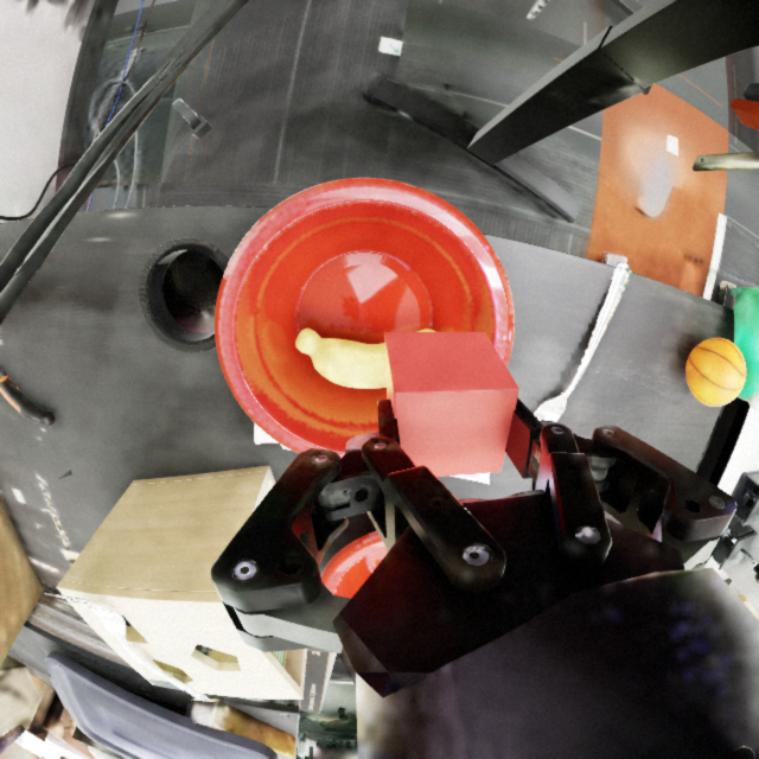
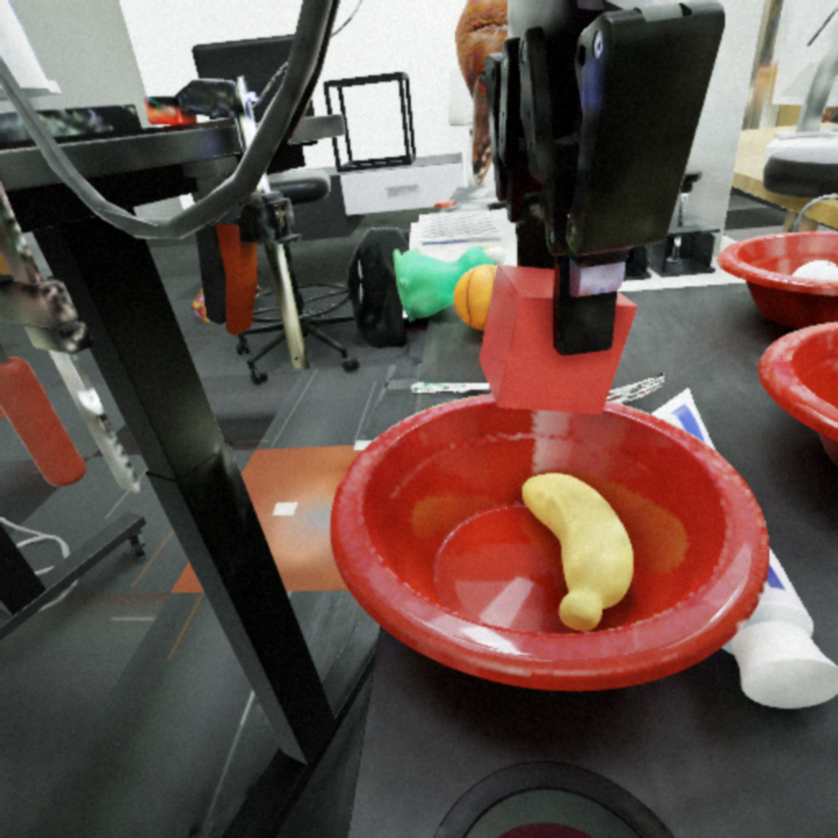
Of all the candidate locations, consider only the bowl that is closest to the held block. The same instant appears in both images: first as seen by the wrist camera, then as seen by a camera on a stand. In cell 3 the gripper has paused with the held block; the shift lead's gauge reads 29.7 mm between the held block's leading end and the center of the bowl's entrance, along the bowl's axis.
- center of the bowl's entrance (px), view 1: [365, 340]
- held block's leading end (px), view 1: [434, 372]
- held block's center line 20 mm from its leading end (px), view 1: [441, 397]
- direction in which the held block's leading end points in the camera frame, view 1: [-0.05, -0.58, 0.82]
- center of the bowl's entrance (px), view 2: [534, 484]
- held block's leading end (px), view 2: [535, 386]
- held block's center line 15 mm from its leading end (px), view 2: [544, 356]
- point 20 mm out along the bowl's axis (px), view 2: [534, 446]
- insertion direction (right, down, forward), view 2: [0.10, 0.85, 0.51]
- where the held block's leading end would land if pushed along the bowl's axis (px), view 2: [535, 439]
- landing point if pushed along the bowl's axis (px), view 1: [425, 354]
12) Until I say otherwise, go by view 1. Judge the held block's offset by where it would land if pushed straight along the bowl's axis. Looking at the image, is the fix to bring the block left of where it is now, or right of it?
The fix is to bring it left.
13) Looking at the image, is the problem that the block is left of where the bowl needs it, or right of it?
It's right of it.
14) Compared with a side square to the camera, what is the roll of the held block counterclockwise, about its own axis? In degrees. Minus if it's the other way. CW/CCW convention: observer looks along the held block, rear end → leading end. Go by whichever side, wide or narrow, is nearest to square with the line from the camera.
-18.6
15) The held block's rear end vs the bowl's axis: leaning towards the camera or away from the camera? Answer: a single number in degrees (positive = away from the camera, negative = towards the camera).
13.4
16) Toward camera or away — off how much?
18 mm away from the camera.
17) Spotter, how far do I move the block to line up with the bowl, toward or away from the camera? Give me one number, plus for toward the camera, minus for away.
+18 mm
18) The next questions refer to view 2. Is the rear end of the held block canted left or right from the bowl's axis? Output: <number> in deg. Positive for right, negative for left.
13.3
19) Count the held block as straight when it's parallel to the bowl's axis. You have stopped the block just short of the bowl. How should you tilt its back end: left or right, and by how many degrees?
Left, 13.3°
